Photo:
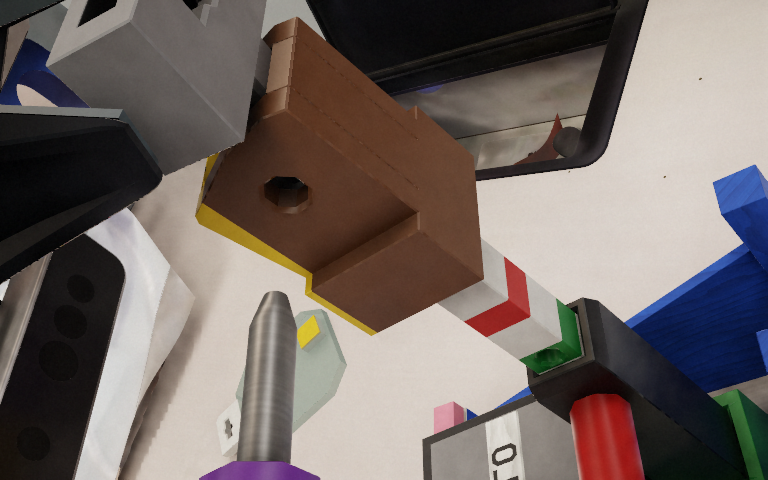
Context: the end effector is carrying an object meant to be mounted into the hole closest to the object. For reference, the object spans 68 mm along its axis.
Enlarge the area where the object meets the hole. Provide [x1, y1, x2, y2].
[90, 70, 470, 450]
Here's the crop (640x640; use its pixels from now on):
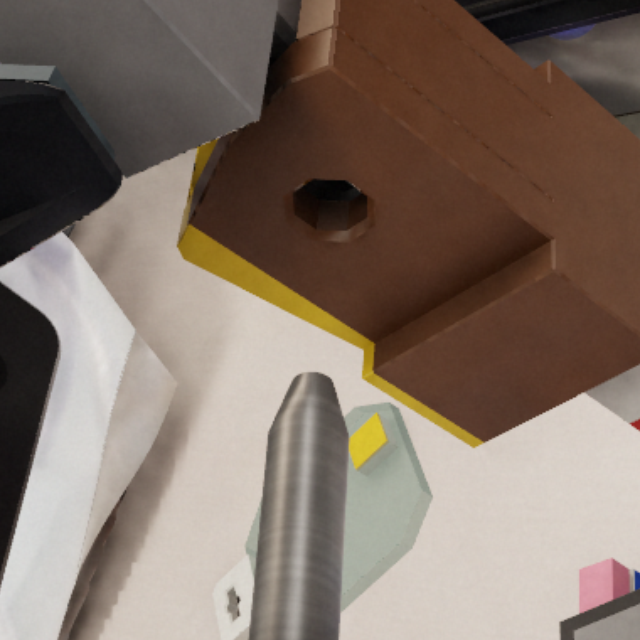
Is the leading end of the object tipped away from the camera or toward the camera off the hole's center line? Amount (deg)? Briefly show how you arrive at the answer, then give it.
If it were straight, the object would be seen about 54° from end-on
It's seen about 54° from end-on
Its rear end leans 54 - 54 = 0°
Answer: 0°
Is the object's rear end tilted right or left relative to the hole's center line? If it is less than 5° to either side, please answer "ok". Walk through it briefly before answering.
Leading end at [312, 381]
20 mm back along its center line: [298, 583]
If it were straight, that would be at [291, 583]
The difference has a component of 6.4 px right
At about 12.59 px/mm, that's 6.4 / 12.59 = 0.5 mm
Its rear end leans asin(0.5 / 20) = 1° that way, so its leading end points left
Answer: ok
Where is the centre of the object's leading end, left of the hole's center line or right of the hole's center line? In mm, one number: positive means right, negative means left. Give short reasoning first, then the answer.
Leading end at [312, 381], hole at [329, 210]
Gap along the axis ≈ 22.6 mm
Pushed straight in, it lands at [332, 197]
Its miss has a component of 1.4 px right
Scale that way ≈ 10.13 px/mm
Offset = 1.4 / 10.13 = 0.1 mm
Answer: 0.1
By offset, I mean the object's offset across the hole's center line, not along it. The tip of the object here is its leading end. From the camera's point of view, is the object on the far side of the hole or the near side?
The near side
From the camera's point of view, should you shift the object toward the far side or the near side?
The far side
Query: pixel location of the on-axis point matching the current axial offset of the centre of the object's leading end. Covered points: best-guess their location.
[310, 394]
